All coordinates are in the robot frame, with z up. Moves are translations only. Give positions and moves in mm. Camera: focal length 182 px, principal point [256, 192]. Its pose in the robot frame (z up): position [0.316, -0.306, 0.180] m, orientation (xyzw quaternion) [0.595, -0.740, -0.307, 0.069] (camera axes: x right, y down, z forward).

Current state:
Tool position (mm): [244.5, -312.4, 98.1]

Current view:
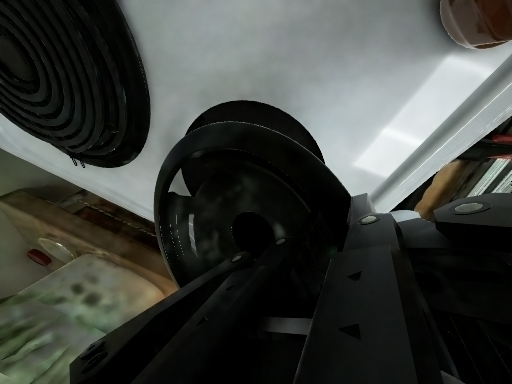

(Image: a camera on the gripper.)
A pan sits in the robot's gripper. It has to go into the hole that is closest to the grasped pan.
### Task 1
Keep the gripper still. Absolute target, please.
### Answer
[244.5, -312.4, 98.1]
